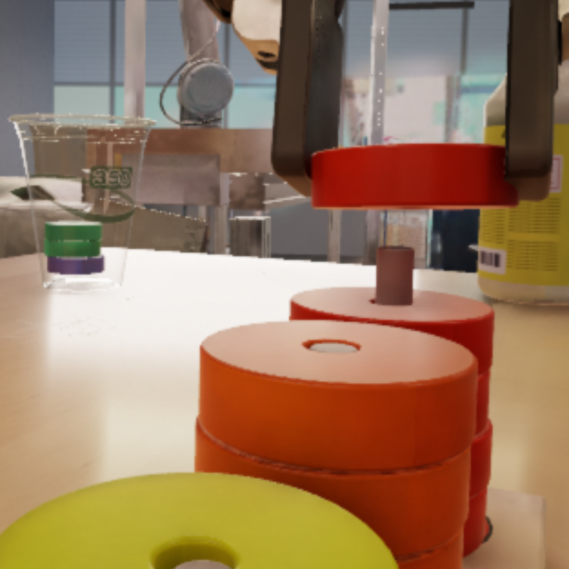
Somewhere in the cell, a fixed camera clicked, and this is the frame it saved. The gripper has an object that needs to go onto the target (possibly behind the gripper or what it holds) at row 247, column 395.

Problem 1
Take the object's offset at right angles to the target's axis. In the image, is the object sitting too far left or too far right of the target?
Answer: Right

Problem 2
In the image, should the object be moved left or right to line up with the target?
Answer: Left

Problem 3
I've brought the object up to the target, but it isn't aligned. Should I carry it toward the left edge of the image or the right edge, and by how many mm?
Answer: The left edge, 2.6 mm

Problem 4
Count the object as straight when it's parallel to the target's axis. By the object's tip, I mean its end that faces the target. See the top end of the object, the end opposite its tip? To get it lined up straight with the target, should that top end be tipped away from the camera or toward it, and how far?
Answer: Toward the camera, 4 degrees.

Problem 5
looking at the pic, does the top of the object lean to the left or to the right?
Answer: left

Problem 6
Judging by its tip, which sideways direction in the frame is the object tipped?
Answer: Right
